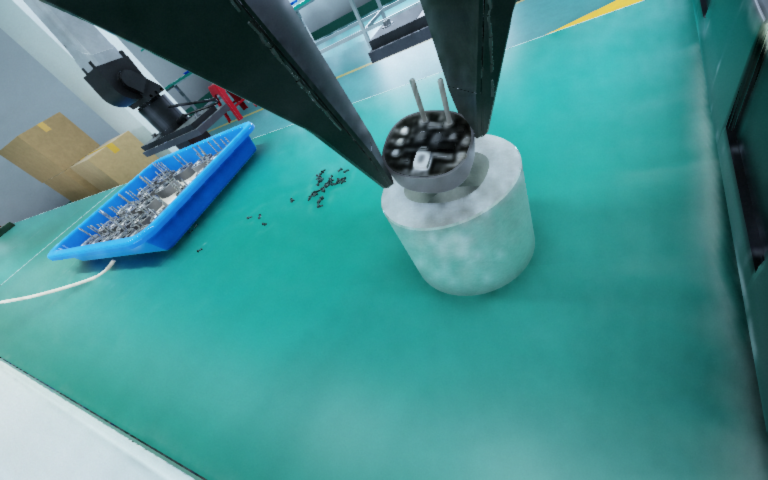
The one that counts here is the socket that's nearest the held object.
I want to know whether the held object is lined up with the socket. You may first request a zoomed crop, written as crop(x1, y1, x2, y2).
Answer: crop(320, 10, 540, 230)
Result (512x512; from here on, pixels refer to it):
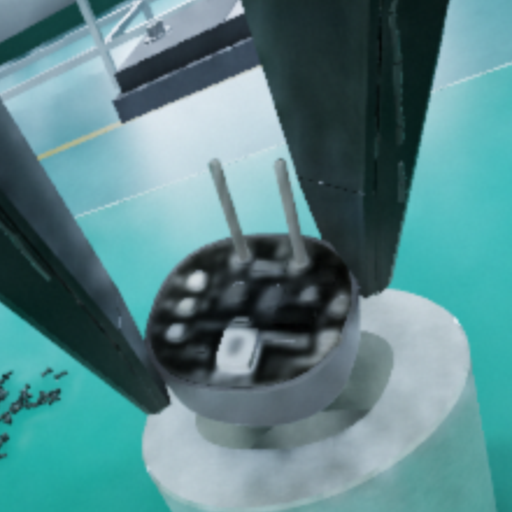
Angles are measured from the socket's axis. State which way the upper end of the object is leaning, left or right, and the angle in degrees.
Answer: Right, 1.6 degrees
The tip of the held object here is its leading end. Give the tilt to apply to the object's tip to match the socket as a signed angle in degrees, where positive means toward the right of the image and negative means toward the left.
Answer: +1.6°
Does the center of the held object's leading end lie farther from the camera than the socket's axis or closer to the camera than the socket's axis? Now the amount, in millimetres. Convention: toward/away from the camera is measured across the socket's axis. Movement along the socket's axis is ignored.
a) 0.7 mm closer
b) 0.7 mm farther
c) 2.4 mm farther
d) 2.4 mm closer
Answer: c
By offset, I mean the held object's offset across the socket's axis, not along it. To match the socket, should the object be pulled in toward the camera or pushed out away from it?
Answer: Pulled in
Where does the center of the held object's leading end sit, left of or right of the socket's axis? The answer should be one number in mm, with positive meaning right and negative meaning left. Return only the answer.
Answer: -1.9
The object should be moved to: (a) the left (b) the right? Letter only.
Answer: b
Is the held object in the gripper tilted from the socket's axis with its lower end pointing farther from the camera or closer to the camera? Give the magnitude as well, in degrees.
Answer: farther, 21.2 degrees
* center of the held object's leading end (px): [262, 355]
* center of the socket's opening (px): [289, 387]
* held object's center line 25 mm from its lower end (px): [216, 224]
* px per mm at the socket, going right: 7.2
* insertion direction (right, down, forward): [0.42, 0.64, 0.64]
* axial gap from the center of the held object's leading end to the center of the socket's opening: 5.1 mm
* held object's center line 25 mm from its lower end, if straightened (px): [195, 186]
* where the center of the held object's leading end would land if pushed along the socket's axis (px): [273, 383]
